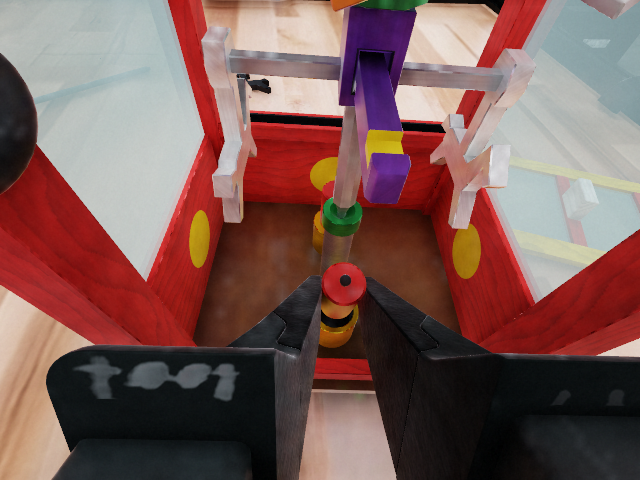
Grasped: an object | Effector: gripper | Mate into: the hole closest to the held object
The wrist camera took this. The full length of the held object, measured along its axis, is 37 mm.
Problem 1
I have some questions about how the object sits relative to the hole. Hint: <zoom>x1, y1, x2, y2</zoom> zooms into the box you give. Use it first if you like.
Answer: <zoom>270, 210, 420, 360</zoom>
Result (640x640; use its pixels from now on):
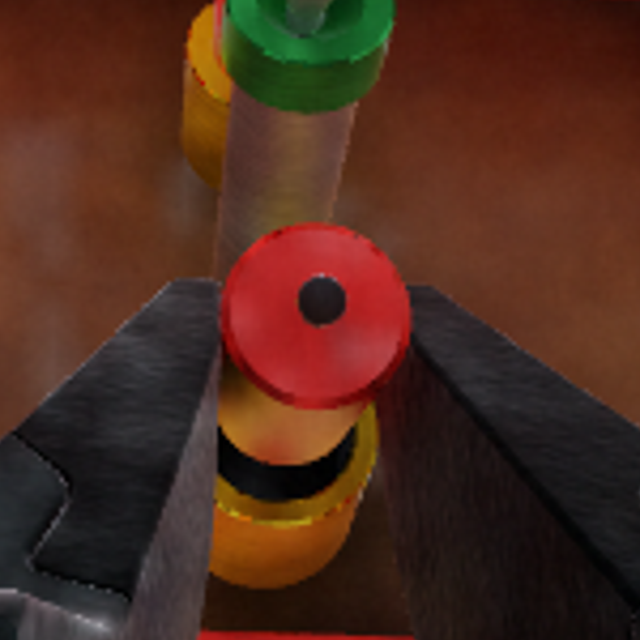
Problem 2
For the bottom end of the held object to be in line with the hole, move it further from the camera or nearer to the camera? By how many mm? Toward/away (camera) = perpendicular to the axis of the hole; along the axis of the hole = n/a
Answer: 1.5 mm nearer
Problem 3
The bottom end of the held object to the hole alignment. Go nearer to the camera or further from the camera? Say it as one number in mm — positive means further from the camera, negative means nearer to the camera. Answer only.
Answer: -1.5
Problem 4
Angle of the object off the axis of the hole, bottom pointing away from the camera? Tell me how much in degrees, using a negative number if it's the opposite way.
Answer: 15
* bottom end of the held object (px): [283, 391]
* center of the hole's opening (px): [276, 425]
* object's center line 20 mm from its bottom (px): [302, 346]
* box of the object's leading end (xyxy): [210, 319, 356, 466]
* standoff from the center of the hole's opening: 4.3 mm
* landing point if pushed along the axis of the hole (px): [279, 410]
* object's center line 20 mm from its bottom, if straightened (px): [307, 285]
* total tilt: 16°
